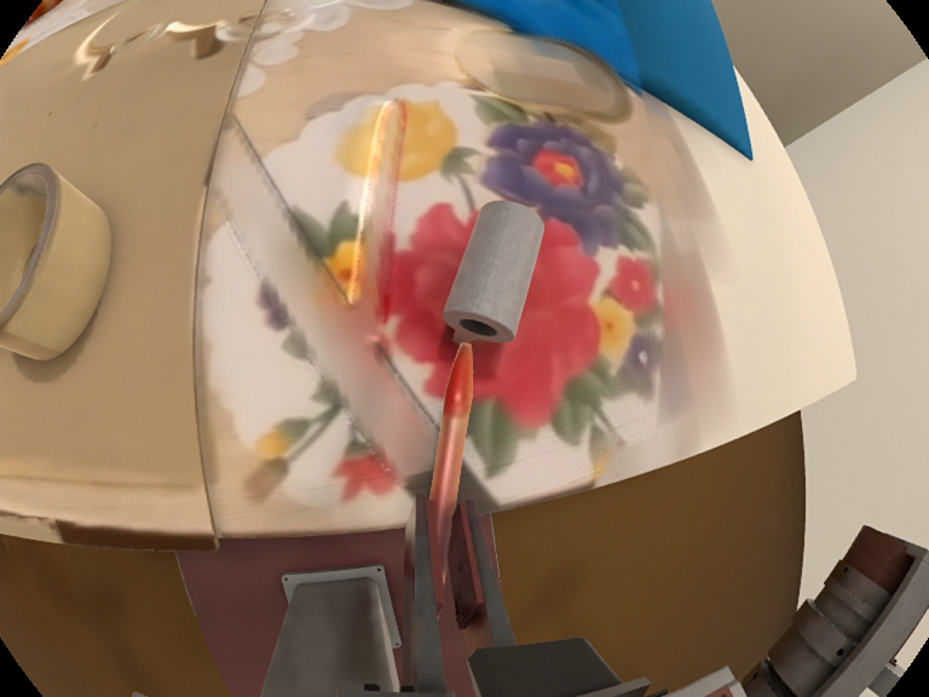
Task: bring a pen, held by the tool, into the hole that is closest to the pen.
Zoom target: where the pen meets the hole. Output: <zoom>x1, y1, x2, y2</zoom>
<zoom>370, 300, 520, 450</zoom>
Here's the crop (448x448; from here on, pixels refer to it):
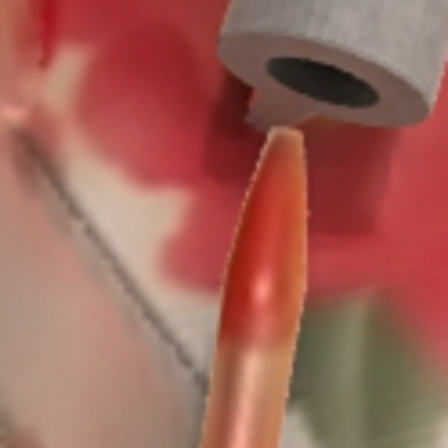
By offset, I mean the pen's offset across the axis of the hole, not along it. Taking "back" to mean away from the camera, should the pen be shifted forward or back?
forward
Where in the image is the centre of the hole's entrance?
(322, 83)
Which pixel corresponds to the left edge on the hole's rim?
(264, 64)
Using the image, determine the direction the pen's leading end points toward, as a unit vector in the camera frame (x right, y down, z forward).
[0.14, -0.96, 0.23]
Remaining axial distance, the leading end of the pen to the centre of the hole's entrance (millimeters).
6.7 mm
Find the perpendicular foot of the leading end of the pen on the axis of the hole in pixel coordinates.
(307, 130)
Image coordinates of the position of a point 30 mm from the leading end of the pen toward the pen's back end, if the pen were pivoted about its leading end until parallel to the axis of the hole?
(216, 349)
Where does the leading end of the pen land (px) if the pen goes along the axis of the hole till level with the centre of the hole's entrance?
(302, 85)
